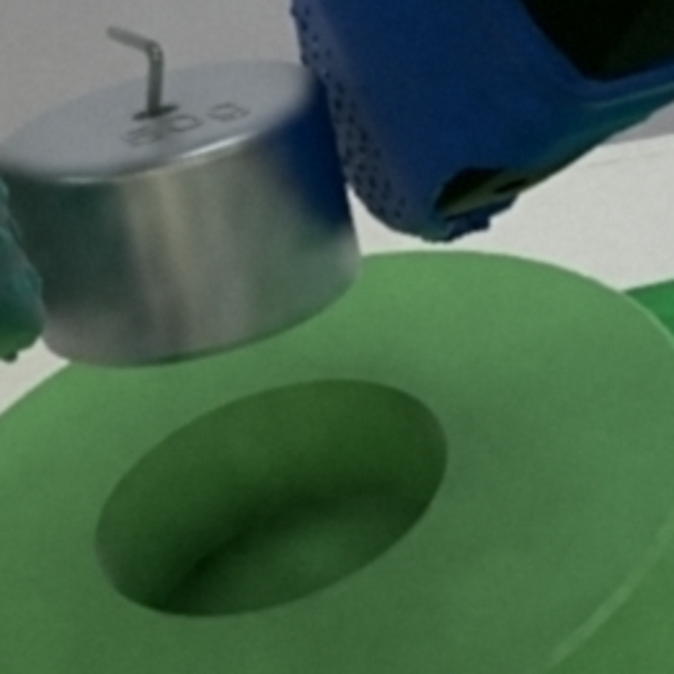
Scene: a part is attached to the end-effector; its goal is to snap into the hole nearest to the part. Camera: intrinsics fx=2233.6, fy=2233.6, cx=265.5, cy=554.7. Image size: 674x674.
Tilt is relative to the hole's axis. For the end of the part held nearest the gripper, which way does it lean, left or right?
right

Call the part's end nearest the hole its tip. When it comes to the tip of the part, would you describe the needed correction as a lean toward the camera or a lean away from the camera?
Away

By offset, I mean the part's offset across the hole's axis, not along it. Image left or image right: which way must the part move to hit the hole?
Image left

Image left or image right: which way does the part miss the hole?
Image right

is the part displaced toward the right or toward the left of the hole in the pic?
toward the right

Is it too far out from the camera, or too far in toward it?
Too far out from the camera, 1 mm.
